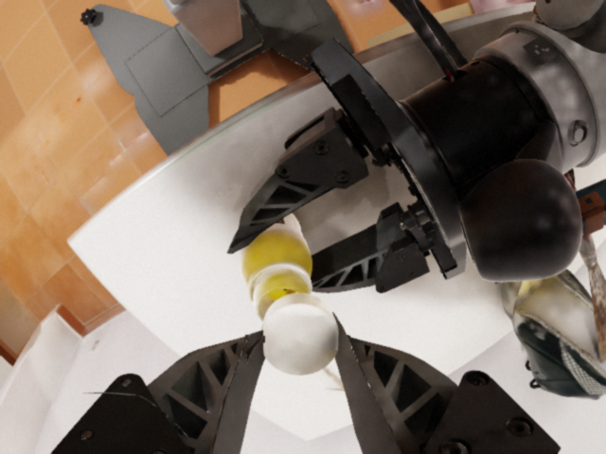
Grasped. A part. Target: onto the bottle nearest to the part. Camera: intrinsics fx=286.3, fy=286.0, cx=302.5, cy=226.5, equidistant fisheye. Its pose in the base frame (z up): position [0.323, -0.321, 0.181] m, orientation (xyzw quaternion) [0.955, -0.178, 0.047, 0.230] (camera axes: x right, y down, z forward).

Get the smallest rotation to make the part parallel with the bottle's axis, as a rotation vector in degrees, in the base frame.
[26, -1, 0]

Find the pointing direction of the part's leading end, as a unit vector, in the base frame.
[-0.02, -0.44, -0.90]

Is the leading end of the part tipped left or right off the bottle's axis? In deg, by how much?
Right, 4°

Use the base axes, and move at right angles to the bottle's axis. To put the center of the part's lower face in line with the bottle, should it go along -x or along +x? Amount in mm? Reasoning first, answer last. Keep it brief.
Move right ≈ -4.7 mm, along [0.98, -0.20, 0.00]
Move to the far side ≈ -0.9 mm, along [-0.20, -0.98, 0.00]
x: -4.7 × 0.98 + -0.9 × -0.2 = -4.4 mm
Answer: -x, 4.4 mm

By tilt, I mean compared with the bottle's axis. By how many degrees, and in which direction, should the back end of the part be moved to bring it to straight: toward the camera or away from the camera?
26°, away from the camera

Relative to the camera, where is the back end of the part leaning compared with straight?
Toward the camera

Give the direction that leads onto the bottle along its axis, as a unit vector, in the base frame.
[0.00, 0.00, -1.00]

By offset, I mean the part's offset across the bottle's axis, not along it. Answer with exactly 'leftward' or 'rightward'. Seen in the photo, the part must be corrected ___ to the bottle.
leftward
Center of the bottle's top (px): (285, 310)
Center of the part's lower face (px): (299, 327)
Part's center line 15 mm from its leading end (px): (300, 340)
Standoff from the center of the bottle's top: 11.8 mm
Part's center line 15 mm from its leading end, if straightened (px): (305, 353)
